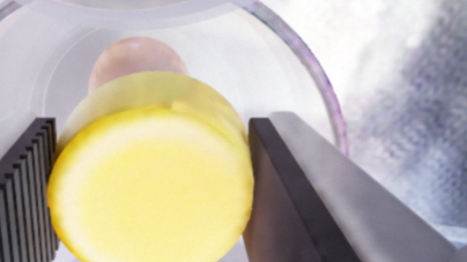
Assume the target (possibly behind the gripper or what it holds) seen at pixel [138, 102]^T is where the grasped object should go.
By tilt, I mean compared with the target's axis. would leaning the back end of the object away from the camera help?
no
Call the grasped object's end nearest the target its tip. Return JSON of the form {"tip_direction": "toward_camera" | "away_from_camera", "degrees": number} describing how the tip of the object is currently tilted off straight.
{"tip_direction": "toward_camera", "degrees": 6.9}
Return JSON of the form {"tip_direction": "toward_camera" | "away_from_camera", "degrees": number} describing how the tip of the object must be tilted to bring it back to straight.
{"tip_direction": "away_from_camera", "degrees": 6.9}
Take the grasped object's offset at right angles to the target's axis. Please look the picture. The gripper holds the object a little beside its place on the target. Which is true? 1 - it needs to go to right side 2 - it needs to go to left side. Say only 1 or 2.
2
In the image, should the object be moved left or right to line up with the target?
Left
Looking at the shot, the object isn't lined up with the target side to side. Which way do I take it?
Left
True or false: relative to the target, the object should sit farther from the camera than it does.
True
